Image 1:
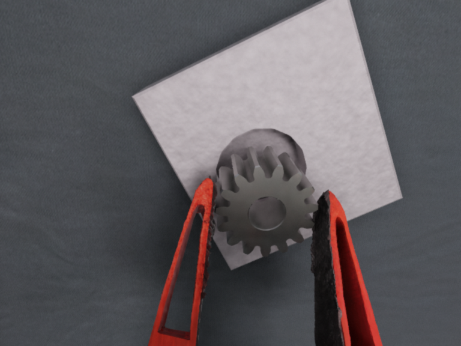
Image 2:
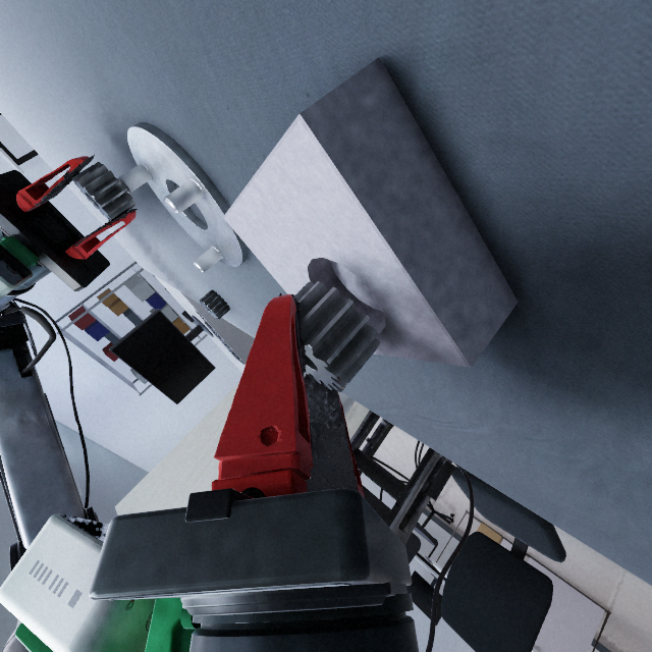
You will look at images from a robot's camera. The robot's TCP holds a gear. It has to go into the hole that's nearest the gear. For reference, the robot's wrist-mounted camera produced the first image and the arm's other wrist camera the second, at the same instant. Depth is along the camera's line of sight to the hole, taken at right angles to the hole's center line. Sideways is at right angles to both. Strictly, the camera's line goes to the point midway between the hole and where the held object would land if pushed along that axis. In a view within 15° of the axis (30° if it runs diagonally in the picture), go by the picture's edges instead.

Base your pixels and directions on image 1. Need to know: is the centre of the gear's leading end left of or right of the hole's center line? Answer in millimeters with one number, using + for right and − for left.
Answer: -4.1

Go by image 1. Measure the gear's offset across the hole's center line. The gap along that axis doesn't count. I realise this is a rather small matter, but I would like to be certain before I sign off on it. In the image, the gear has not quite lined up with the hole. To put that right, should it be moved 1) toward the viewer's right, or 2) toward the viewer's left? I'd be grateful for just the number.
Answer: 1

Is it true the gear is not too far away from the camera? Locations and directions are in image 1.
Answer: No

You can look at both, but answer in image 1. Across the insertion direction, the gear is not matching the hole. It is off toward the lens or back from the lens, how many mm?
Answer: Back from the lens, 3.0 mm.

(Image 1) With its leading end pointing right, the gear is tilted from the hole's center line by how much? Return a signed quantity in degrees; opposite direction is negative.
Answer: 1
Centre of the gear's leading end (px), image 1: [258, 187]
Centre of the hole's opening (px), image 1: [261, 172]
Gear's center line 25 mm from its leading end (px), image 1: [266, 213]
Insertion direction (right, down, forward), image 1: [-0.07, -0.37, 0.93]
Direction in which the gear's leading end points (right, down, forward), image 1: [-0.05, -0.38, 0.92]
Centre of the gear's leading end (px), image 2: [341, 316]
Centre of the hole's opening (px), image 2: [344, 297]
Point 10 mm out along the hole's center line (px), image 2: [330, 312]
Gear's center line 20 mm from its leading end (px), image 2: [312, 349]
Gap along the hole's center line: 8.3 mm
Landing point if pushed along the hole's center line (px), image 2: [353, 304]
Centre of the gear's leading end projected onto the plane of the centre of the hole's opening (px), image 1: [256, 180]

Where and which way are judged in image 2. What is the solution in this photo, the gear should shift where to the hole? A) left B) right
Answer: A
